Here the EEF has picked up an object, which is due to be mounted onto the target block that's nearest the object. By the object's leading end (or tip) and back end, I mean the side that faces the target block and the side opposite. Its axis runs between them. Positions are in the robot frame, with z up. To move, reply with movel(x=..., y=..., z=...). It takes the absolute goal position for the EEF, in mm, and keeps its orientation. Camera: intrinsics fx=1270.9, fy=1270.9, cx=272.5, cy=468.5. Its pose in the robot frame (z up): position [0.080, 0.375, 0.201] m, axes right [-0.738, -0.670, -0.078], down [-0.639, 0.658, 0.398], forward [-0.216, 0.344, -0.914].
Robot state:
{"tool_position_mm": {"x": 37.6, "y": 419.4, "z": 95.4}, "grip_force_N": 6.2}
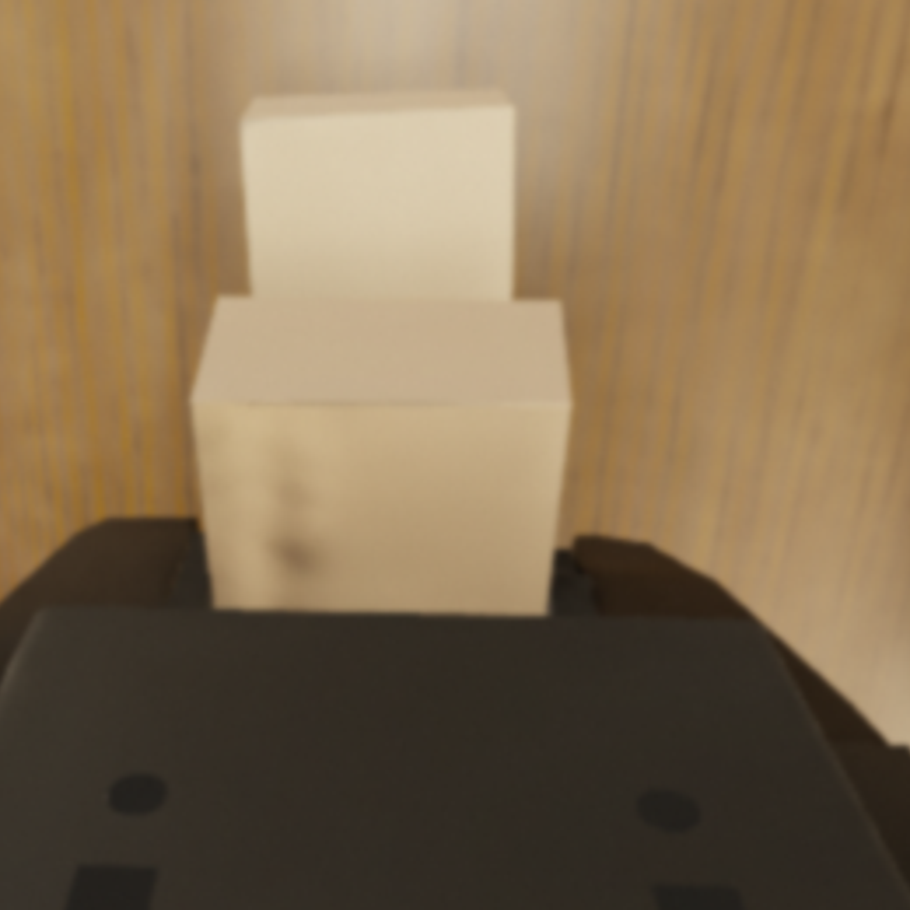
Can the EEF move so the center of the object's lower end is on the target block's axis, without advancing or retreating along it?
movel(x=42.7, y=413.5, z=95.4)

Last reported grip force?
6.2 N
